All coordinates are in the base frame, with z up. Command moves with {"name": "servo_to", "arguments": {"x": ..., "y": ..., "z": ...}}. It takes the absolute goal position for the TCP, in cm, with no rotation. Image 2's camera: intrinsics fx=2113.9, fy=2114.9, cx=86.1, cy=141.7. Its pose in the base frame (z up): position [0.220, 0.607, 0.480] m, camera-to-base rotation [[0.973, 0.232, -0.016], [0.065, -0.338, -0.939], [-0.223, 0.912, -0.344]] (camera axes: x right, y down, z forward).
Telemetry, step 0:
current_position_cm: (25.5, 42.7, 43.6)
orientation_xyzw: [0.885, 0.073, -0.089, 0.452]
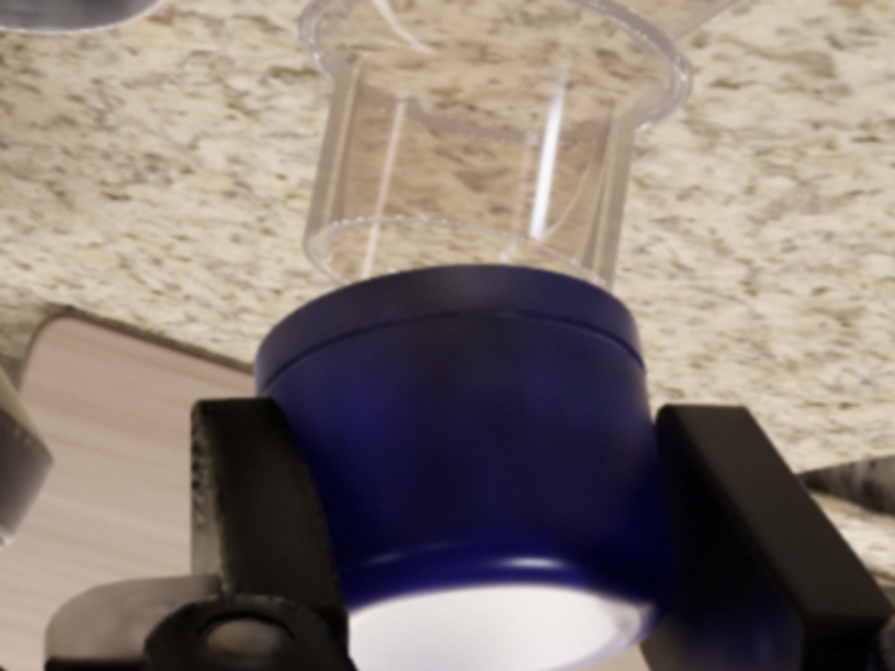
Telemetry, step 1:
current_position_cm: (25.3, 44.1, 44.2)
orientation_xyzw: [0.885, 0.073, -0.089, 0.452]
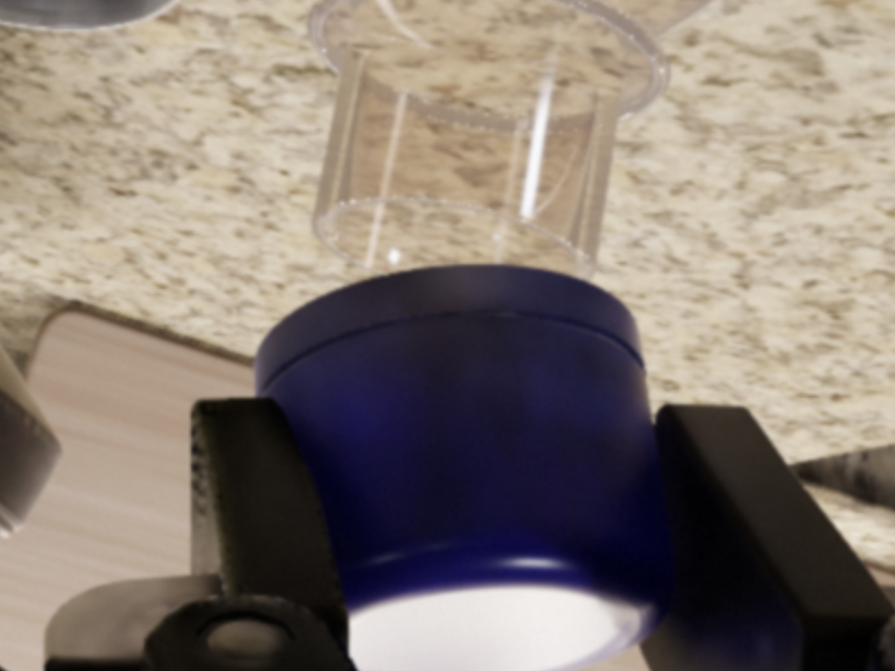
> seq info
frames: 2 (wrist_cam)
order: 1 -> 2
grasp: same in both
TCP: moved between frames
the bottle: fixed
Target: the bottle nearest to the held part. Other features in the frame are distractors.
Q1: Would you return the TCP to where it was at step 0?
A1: {"name": "servo_to", "arguments": {"x": 25.5, "y": 42.7, "z": 43.6}}

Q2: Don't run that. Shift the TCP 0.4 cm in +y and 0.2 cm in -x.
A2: {"name": "servo_to", "arguments": {"x": 25.1, "y": 44.5, "z": 44.2}}

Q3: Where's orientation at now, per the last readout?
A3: [0.885, 0.073, -0.089, 0.452]
